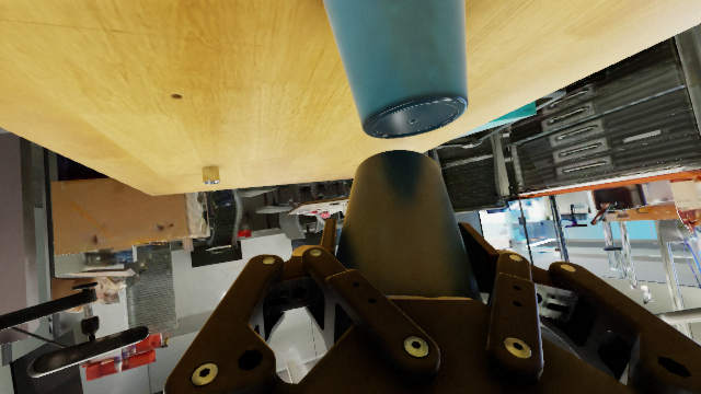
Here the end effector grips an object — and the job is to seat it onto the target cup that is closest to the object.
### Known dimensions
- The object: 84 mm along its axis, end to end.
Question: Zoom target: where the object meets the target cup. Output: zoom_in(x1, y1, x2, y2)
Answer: zoom_in(320, 20, 630, 330)
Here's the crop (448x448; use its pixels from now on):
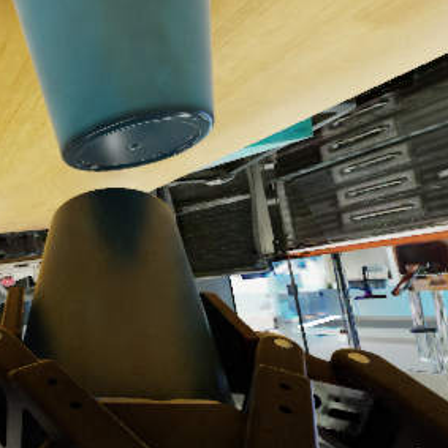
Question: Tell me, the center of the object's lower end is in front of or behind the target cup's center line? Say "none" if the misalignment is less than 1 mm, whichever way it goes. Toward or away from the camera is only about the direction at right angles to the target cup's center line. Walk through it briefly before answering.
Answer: Leading end at (110, 224), target cup at (136, 149)
Gap along the axis ≈ 21.4 mm
Pushed straight on, it lands at (103, 179)
Its miss has a component of 22.3 px away from the viewer
Scale that way ≈ 0.66 px/mm
Offset = 22.3 / 0.66 = 33.8 mm
So: behind
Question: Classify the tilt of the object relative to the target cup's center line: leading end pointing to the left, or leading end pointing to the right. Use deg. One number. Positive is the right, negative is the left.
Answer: 5
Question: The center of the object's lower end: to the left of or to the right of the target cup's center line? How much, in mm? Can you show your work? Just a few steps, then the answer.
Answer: Leading end at (110, 224), target cup at (136, 149)
Gap along the axis ≈ 21.4 mm
Pushed straight on, it lands at (103, 179)
Its miss has a component of 36.9 px to the left
Scale that way ≈ 2.47 px/mm
Offset = 36.9 / 2.47 = 14.9 mm
So: left, 14.9 mm
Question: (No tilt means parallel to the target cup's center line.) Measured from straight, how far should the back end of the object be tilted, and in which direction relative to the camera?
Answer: 27°, away from the camera
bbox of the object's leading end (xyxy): [51, 185, 173, 254]
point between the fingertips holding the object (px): (106, 301)
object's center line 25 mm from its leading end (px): (112, 272)
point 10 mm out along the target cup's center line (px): (140, 175)
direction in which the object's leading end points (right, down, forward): [0.06, -0.86, 0.50]
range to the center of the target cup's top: 15.5 cm
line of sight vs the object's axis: 55°
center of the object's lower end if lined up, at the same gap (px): (145, 205)
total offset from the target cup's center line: 36.7 mm
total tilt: 28°
